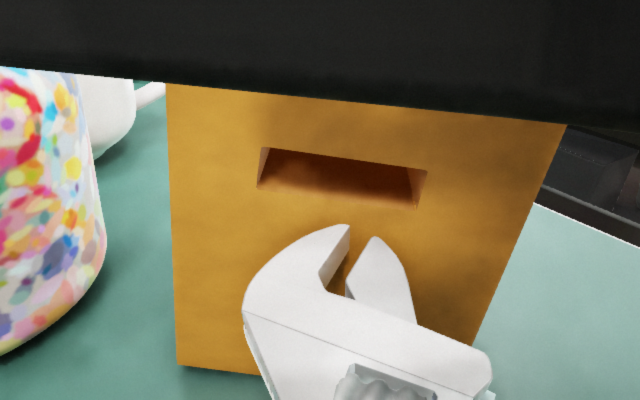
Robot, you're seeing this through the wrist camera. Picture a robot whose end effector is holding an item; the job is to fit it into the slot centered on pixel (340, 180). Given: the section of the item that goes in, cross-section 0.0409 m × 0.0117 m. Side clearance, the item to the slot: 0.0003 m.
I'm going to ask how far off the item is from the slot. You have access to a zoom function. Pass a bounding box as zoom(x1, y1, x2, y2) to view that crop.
zoom(210, 30, 580, 400)
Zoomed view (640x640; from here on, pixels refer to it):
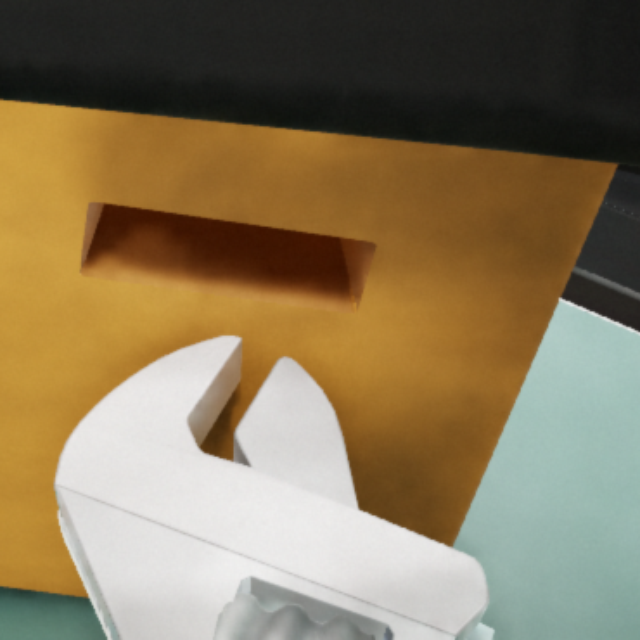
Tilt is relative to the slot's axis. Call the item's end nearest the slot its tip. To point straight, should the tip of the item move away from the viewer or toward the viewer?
away
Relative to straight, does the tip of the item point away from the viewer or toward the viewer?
toward
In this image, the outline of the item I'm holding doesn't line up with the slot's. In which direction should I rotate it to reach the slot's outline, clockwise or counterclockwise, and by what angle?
Clockwise, 8°.
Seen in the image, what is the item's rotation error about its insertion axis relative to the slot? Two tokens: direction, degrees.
anticlockwise 8
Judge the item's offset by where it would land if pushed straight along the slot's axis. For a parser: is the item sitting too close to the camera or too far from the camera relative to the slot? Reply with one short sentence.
It is too far from the camera.
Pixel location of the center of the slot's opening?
(225, 259)
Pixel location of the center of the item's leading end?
(221, 356)
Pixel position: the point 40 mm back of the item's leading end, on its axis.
(214, 613)
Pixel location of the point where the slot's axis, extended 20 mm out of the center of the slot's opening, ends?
(222, 337)
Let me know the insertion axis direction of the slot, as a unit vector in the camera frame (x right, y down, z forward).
[0.05, -0.51, 0.86]
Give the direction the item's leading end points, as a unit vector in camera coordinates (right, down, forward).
[0.05, -0.69, 0.72]
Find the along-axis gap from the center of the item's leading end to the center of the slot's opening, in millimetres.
2.4 mm
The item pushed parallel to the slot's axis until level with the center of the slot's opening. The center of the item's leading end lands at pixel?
(221, 347)
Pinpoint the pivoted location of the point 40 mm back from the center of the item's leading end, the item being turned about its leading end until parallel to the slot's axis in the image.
(214, 567)
